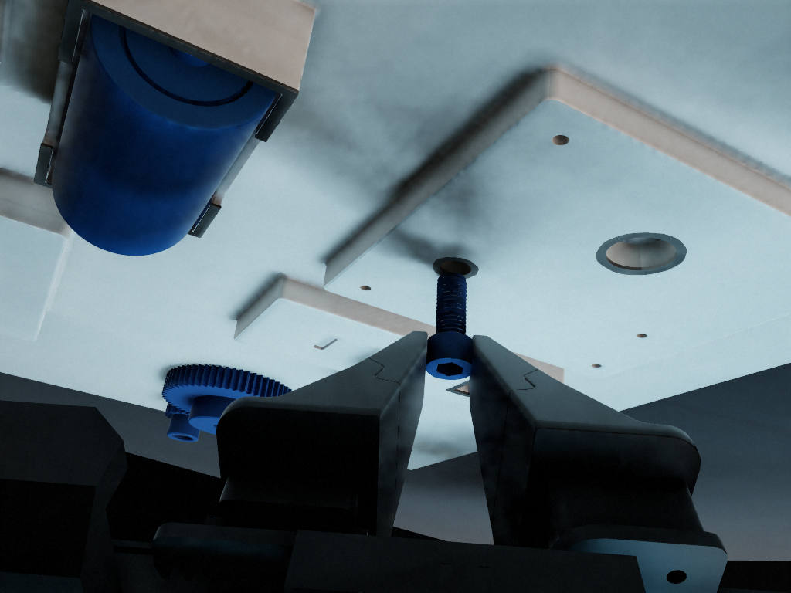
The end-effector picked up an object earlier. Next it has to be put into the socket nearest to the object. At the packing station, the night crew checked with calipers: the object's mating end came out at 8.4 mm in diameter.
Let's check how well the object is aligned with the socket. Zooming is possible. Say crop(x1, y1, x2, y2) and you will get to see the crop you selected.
crop(350, 210, 520, 380)
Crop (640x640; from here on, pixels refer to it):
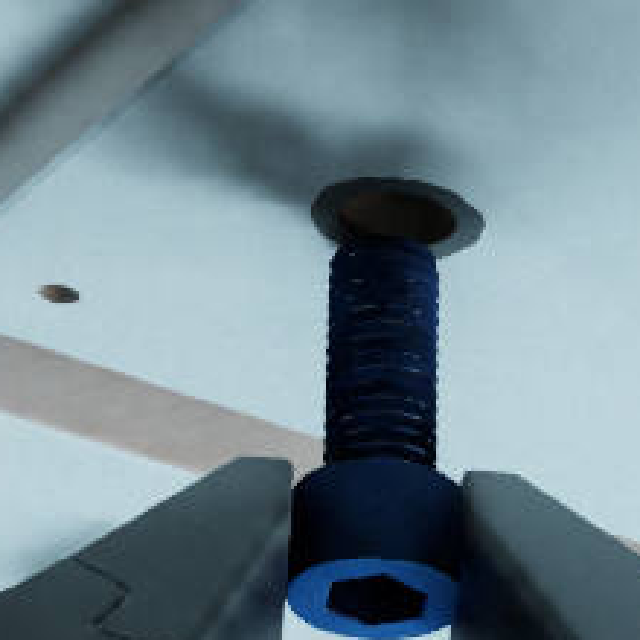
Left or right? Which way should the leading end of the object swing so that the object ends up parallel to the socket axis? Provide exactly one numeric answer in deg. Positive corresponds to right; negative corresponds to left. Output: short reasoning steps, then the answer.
Leading end at [384, 265]
20 mm back along its center line: [377, 500]
If it were straight, that would be at [361, 513]
The difference has a component of 14.9 px right
At about 14.08 px/mm, that's 14.9 / 14.08 = 1.1 mm
Its tail end leans asin(1.1 / 20) = 3° that way, so its leading end points left
Answer: +3
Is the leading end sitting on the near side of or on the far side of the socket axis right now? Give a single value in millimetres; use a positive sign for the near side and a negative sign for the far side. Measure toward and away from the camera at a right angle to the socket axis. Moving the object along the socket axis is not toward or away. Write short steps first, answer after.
Leading end at [384, 265], socket at [396, 220]
Gap along the axis ≈ 1.8 mm
Pushed straight in, it lands at [386, 243]
Its miss has a component of 24.0 px to the far side
Scale that way ≈ 6.21 px/mm
Offset = 24.0 / 6.21 = 3.9 mm
Answer: -3.9
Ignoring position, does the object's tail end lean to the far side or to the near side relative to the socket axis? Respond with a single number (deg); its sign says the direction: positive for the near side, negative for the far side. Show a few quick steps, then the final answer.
Leading end at [384, 265]
20 mm back along its center line: [377, 500]
If it were straight, that would be at [361, 513]
The difference has a component of 12.4 px to the near side
At about 5.26 px/mm, that's 12.4 / 5.26 = 2.4 mm
Its tail end leans asin(2.4 / 20) = 7° that way, so its leading end points to the far side
Answer: +7
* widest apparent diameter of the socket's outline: 120 px
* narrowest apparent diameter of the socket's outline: 55 px
